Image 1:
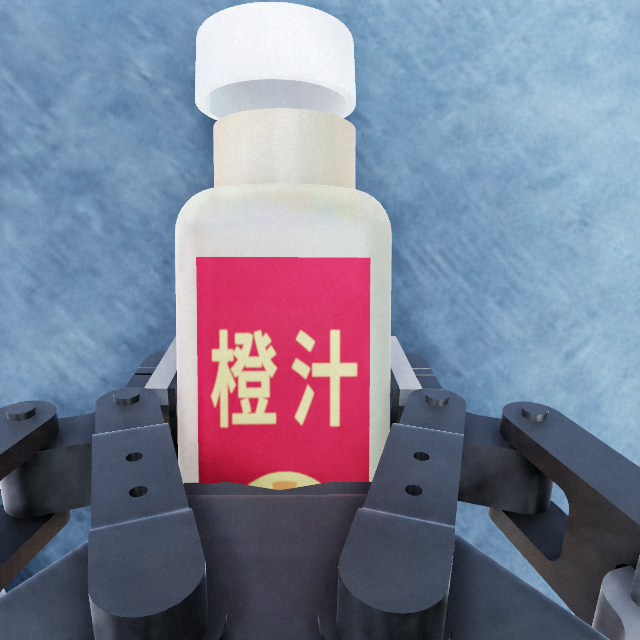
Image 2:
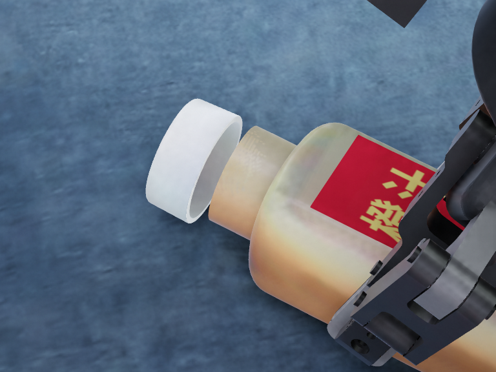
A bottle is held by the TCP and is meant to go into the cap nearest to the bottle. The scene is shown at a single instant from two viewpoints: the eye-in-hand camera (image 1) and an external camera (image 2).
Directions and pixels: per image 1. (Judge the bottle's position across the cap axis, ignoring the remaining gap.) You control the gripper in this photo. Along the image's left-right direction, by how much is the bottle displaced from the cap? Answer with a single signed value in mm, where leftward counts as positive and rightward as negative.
-2.1 mm
